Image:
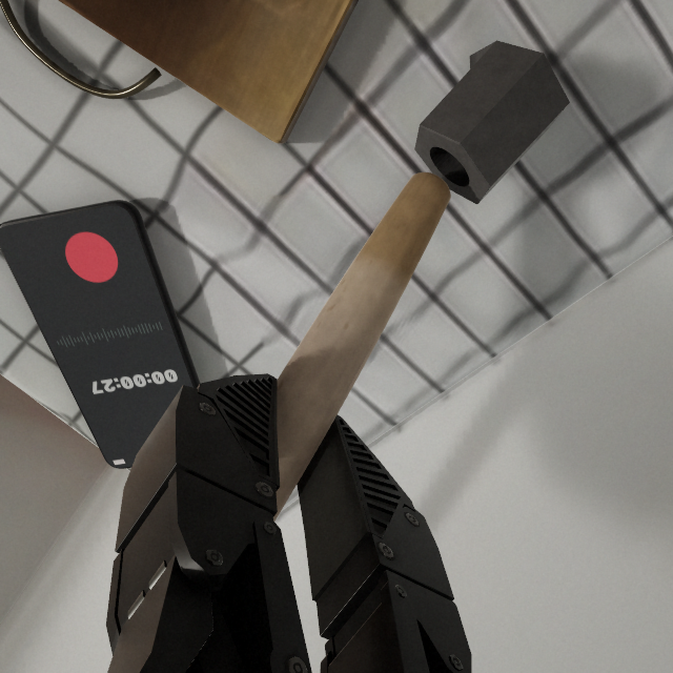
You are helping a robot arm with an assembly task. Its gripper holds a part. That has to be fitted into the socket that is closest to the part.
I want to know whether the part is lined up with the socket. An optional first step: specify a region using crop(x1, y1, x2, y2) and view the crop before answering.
crop(280, 110, 540, 370)
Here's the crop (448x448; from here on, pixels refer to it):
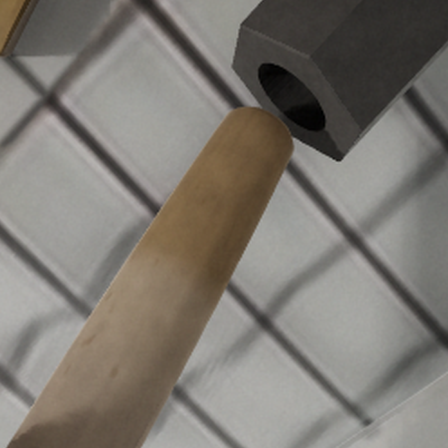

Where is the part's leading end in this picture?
[264, 125]

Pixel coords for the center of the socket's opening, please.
[291, 98]

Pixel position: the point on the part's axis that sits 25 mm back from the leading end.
[213, 211]

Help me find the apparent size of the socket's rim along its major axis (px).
90

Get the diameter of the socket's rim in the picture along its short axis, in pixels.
36

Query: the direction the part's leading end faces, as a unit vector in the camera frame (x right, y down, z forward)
[0.51, -0.85, 0.15]

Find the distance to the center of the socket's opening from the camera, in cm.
19.9 cm

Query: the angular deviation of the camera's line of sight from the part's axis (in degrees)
60

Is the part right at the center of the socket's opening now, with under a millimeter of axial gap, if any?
No

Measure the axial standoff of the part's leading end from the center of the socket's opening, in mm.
8.8

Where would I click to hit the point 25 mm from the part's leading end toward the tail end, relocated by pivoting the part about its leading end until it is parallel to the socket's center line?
[191, 203]

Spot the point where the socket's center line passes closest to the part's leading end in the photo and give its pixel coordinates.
[265, 126]

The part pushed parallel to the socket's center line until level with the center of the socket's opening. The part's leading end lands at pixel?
[290, 97]

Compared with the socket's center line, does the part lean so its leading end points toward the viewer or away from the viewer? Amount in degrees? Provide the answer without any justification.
12° away

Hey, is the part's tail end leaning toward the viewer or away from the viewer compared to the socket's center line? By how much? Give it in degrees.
12° toward

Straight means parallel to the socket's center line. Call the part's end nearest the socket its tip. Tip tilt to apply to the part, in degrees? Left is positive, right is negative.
-11°
